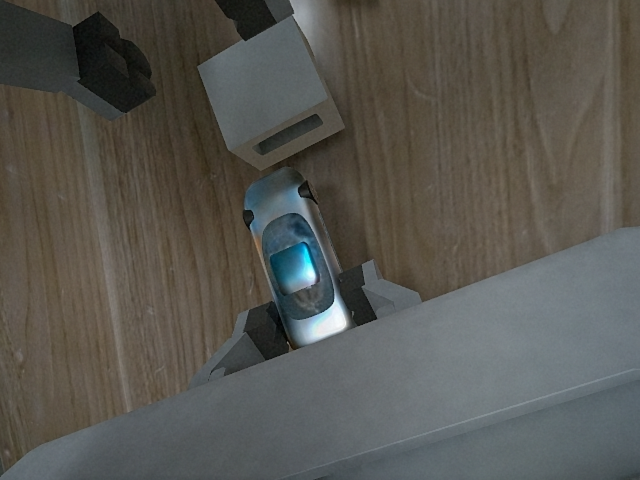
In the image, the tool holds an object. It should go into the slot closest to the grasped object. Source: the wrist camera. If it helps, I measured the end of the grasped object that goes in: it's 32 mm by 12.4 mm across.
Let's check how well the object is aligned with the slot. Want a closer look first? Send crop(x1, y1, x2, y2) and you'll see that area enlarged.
crop(80, 0, 430, 350)
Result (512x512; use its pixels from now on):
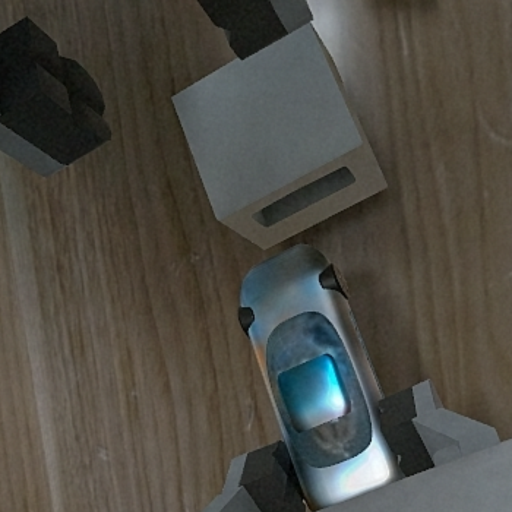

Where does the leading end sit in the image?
(276, 255)

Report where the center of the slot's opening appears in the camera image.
(303, 197)

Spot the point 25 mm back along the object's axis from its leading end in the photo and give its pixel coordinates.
(303, 332)

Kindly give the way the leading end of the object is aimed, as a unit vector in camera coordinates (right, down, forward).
[-0.34, -0.91, 0.21]

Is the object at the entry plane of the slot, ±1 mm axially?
No

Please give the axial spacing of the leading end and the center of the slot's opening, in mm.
15.6 mm

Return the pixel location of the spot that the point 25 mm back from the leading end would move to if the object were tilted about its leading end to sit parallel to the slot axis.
(305, 331)

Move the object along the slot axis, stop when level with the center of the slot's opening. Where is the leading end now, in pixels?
(258, 209)

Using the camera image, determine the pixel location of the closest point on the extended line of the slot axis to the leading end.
(321, 242)

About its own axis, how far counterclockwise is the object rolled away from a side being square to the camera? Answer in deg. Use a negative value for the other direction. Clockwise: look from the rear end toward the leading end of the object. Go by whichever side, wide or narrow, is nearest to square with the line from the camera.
16.4

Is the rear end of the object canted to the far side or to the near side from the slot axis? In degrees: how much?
Near side, 0.9 deg

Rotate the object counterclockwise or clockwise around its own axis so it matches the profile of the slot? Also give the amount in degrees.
Clockwise, 0.1 deg

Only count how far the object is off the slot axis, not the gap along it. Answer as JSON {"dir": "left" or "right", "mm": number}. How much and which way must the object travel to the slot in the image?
{"dir": "right", "mm": 14.1}

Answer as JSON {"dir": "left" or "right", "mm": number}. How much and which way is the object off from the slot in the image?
{"dir": "left", "mm": 14.1}

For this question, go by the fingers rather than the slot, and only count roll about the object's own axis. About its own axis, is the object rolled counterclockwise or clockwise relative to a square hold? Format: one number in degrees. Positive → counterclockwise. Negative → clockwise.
1.6

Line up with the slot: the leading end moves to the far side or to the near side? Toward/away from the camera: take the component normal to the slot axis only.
Far side

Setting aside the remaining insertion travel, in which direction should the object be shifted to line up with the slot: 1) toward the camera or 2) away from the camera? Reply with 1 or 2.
2

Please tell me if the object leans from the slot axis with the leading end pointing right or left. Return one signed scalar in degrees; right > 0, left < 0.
1.4
